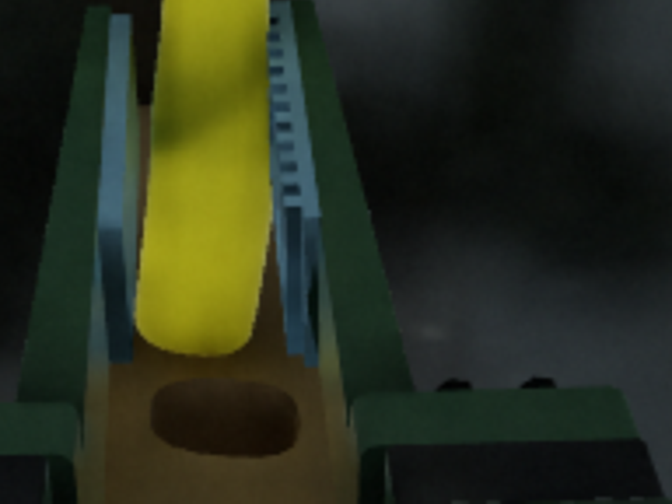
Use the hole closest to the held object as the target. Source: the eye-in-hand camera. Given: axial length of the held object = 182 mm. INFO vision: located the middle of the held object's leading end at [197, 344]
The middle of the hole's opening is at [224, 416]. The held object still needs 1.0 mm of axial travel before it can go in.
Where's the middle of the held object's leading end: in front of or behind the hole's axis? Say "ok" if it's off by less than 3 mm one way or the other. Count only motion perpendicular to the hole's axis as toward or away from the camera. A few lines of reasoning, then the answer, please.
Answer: Leading end at [197, 344], hole at [224, 416]
Gap along the axis ≈ 1.0 mm
Pushed straight in, it lands at [197, 348]
Its miss has a component of 65.8 px away from the viewer
Scale that way ≈ 5.07 px/mm
Offset = 65.8 / 5.07 = 13.0 mm
=> behind
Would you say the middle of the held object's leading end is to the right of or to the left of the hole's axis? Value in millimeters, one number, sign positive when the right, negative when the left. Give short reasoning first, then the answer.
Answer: Leading end at [197, 344], hole at [224, 416]
Gap along the axis ≈ 1.0 mm
Pushed straight in, it lands at [197, 348]
Its miss has a component of 30.9 px to the left
Scale that way ≈ 6.22 px/mm
Offset = 30.9 / 6.22 = 5.0 mm
=> -5.0
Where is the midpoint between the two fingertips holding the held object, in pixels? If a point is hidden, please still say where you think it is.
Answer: [202, 72]
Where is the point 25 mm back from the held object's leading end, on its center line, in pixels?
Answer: [202, 231]
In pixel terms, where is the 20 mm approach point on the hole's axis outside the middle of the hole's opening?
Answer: [229, 326]
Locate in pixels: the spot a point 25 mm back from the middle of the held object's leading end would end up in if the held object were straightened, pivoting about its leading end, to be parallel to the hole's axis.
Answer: [202, 232]
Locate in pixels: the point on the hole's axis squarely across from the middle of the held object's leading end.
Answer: [224, 412]
